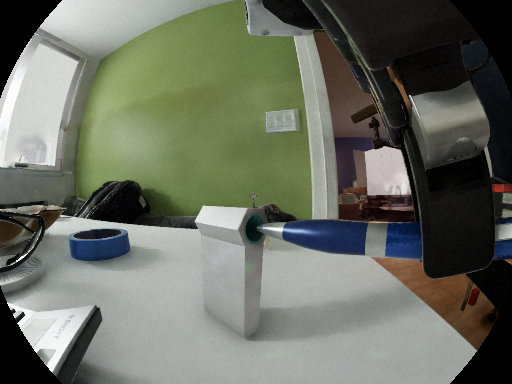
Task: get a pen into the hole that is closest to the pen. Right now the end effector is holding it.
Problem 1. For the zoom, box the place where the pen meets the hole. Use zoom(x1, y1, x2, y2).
zoom(230, 170, 360, 300)
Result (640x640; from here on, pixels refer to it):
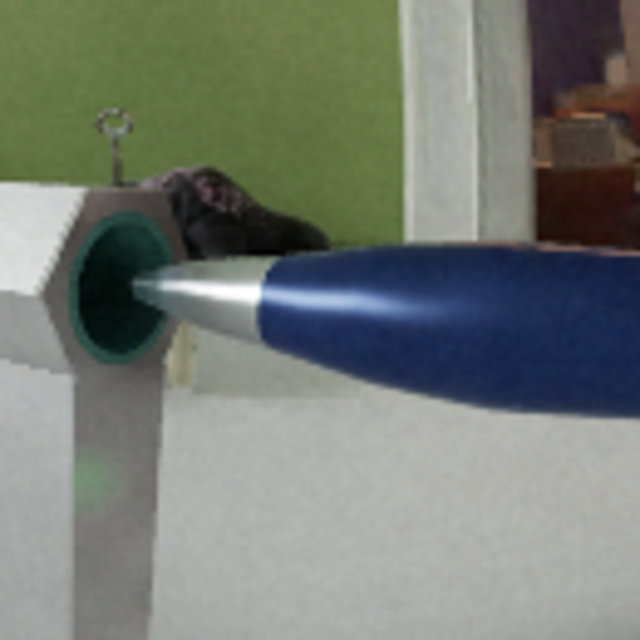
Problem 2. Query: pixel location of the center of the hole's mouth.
(125, 288)
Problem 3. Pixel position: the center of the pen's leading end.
(141, 285)
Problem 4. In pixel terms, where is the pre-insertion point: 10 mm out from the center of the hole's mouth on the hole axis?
(213, 300)
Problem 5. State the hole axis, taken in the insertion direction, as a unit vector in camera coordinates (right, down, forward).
[-0.73, 0.03, 0.68]
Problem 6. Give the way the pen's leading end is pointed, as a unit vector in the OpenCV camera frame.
[-0.73, 0.03, 0.68]
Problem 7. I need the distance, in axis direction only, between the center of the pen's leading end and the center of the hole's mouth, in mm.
3 mm
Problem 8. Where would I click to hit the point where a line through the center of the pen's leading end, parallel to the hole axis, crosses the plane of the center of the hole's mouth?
(119, 282)
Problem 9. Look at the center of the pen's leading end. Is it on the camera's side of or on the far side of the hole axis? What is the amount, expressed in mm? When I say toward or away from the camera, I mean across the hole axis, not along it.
camera's side, 1 mm
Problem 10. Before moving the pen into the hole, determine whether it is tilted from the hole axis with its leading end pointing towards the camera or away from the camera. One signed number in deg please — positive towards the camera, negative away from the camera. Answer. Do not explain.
0
